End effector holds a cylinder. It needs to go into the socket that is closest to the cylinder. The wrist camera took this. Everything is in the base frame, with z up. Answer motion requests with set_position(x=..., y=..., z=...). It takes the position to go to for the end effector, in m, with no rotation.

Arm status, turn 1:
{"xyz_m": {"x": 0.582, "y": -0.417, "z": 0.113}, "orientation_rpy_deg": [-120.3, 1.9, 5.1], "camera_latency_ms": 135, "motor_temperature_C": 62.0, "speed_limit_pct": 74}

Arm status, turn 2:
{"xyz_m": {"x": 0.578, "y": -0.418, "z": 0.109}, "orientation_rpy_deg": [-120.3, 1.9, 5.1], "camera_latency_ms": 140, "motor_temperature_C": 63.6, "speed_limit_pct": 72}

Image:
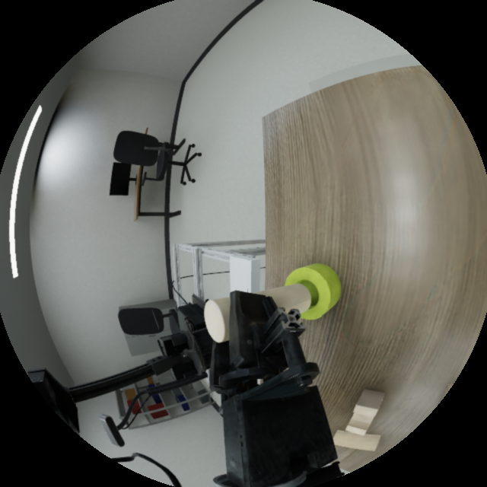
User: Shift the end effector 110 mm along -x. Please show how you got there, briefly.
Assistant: Now at {"x": 0.578, "y": -0.418, "z": 0.109}
Move by {"x": -0.110, "y": 0.000, "z": 0.000}
x: 0.578 - 0.110 = 0.468
y: -0.418 + 0.000 = -0.418
z: 0.109 + 0.000 = 0.109
Final answer: set_position(x=0.468, y=-0.418, z=0.109)

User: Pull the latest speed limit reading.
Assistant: 72%
